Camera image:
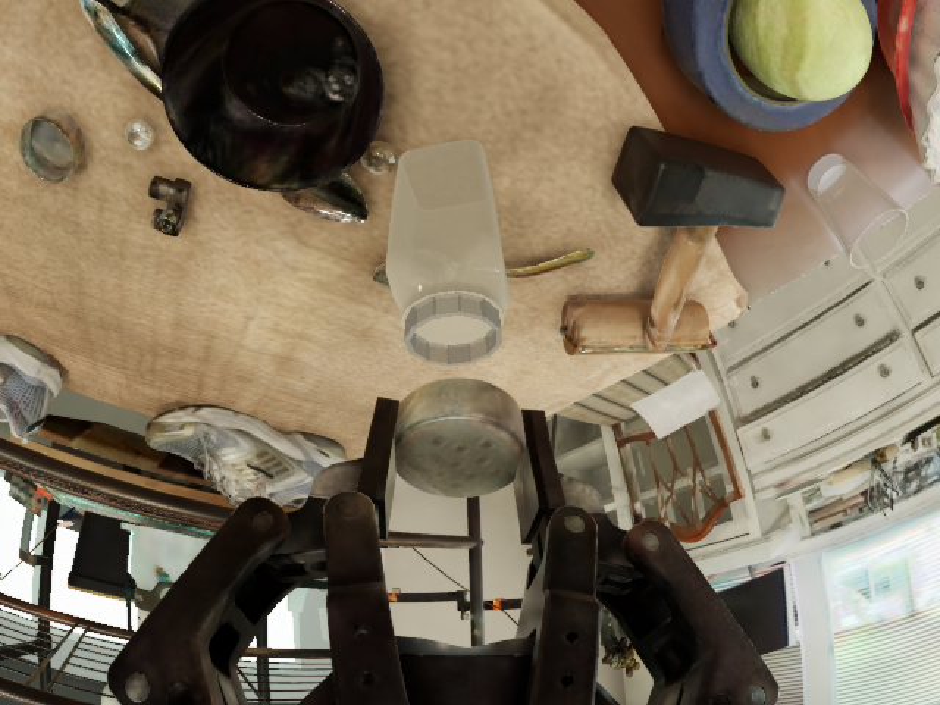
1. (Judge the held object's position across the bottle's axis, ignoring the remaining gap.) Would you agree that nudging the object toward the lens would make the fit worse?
Yes

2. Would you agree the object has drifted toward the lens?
Yes

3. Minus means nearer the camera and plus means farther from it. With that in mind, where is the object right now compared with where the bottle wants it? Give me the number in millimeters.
-1.6 mm

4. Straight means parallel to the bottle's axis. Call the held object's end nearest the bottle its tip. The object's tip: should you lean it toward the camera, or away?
toward

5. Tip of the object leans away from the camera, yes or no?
Yes

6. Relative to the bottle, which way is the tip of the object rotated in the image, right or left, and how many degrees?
Right, 3 degrees
